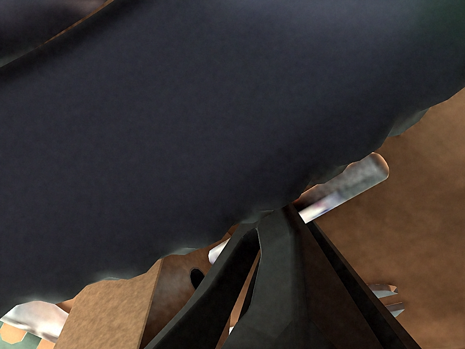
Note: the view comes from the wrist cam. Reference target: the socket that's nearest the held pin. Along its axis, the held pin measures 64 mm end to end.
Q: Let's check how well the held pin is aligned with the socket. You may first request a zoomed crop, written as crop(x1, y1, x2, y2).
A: crop(170, 220, 270, 320)
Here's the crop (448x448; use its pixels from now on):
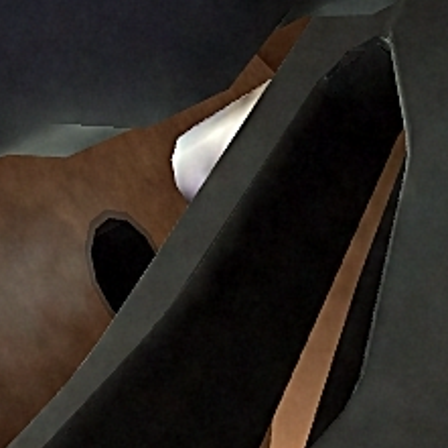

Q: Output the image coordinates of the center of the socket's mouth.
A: [129, 272]

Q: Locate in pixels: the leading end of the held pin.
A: [204, 179]

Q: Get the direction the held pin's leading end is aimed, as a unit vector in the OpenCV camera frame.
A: [-0.64, 0.48, 0.61]

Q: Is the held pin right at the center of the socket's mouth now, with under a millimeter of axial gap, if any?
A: No

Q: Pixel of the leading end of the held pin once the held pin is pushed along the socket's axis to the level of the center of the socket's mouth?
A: [147, 208]

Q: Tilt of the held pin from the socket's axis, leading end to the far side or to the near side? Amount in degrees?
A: 14° to the far side

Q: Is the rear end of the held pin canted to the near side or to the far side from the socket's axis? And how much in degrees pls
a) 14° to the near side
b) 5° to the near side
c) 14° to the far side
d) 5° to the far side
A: a

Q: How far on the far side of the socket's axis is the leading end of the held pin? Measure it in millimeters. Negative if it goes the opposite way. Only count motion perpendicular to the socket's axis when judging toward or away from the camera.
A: 5.4

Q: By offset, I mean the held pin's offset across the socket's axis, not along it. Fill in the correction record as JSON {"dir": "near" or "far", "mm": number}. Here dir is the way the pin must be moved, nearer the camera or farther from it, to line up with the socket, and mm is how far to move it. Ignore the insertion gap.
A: {"dir": "near", "mm": 5.4}
